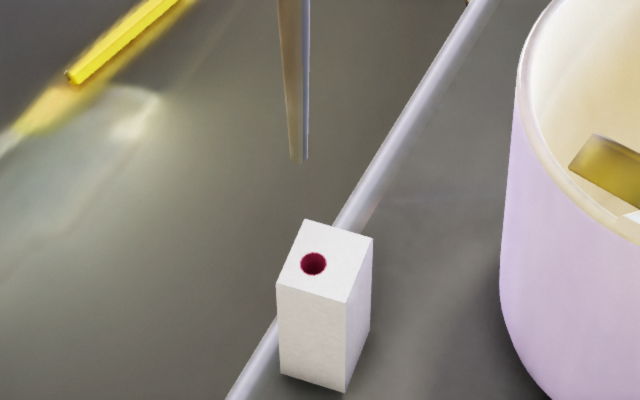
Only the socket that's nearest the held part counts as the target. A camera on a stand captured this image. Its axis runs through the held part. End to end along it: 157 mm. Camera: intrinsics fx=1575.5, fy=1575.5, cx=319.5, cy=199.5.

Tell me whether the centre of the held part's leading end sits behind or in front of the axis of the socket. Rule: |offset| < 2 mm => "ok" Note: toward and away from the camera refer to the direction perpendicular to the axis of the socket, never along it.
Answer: Behind
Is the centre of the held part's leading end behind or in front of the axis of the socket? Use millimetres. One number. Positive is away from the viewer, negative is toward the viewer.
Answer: 6
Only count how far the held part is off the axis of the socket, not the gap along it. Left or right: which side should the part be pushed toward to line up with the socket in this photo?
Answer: right
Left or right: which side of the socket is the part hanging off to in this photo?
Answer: left
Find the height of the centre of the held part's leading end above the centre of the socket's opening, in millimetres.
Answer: 34
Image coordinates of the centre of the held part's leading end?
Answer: [299, 159]
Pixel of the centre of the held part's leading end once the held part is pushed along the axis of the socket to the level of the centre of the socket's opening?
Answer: [301, 243]
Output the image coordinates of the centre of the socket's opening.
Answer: [313, 263]
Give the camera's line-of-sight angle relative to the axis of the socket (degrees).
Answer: 33
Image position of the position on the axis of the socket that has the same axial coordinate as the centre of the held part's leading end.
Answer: [311, 180]
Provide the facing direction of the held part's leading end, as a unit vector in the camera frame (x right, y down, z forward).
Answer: [0.01, 0.58, 0.81]
